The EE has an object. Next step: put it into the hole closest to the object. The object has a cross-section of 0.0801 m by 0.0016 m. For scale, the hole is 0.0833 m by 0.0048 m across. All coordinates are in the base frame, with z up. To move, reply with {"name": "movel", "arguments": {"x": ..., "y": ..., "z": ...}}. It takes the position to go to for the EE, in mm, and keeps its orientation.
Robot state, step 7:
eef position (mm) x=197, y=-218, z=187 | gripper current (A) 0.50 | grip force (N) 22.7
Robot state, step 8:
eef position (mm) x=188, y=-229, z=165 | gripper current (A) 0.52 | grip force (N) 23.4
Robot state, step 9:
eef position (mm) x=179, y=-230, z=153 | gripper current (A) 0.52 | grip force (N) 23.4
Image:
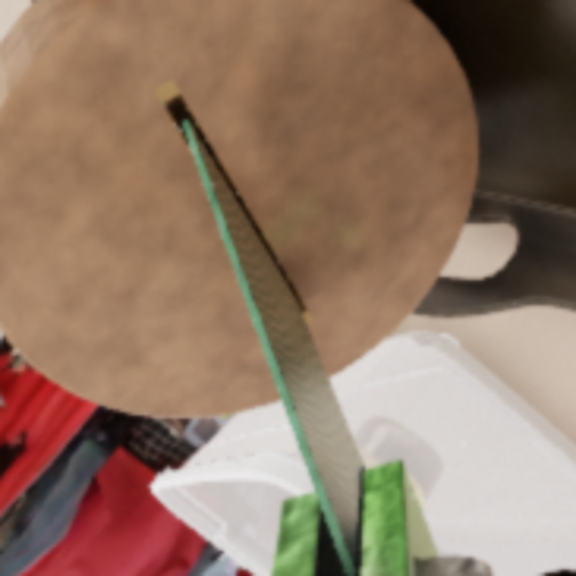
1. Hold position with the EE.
{"name": "movel", "arguments": {"x": 179, "y": -230, "z": 153}}

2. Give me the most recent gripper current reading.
0.52 A
